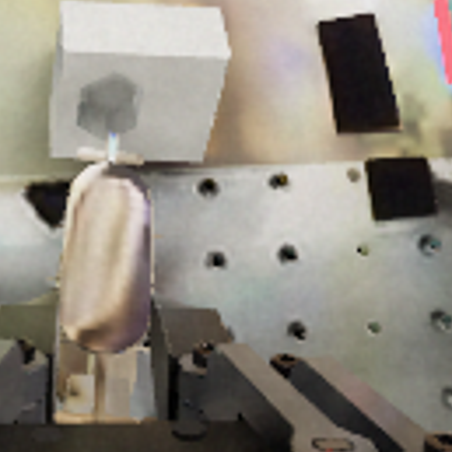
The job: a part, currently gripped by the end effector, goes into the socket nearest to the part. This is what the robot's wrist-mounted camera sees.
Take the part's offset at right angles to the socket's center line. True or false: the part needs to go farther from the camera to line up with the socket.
True

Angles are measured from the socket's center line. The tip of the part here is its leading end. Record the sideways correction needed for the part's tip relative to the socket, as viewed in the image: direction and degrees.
Left, 6°

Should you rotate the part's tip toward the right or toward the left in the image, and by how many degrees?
Toward the left, 6°
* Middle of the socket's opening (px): (109, 107)
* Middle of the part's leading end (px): (108, 149)
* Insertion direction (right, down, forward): [-0.06, -0.68, 0.73]
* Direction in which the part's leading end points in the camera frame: [0.04, -0.68, 0.73]
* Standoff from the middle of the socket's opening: 20.4 mm
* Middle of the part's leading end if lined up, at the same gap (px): (114, 158)
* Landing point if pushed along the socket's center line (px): (104, 98)
